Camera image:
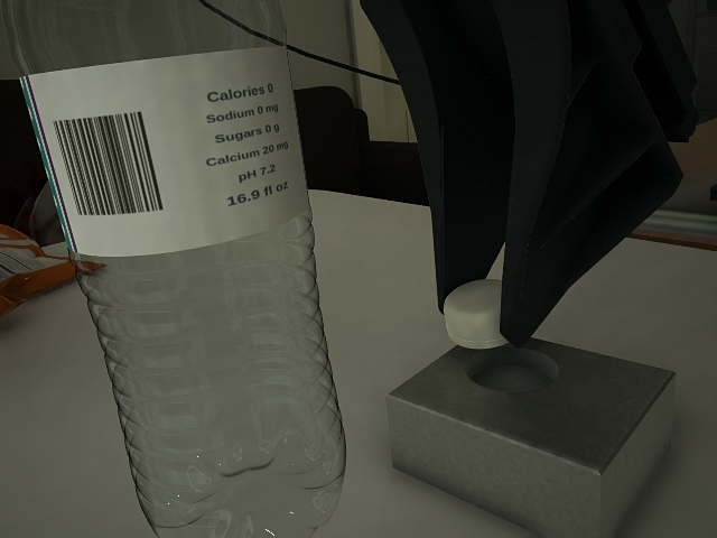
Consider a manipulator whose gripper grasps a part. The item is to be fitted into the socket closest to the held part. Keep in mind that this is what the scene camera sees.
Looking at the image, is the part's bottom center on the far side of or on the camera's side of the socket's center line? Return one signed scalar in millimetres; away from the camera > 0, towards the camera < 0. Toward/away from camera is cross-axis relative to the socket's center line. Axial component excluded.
19

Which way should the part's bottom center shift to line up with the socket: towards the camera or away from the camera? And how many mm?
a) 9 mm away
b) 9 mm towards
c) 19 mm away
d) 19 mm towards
d

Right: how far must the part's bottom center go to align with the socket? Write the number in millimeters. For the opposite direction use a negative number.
8

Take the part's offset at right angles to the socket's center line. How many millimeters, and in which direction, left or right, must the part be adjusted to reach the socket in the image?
8 mm, right
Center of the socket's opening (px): [510, 367]
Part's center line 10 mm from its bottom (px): [481, 302]
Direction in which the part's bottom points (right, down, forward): [0.25, 0.87, 0.43]
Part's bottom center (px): [486, 325]

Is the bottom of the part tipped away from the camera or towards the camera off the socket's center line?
Away
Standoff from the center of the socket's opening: 7 mm

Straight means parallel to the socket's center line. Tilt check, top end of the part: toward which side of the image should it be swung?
Right

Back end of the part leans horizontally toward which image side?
Left
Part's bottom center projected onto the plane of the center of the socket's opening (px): [487, 342]
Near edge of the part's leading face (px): [487, 348]
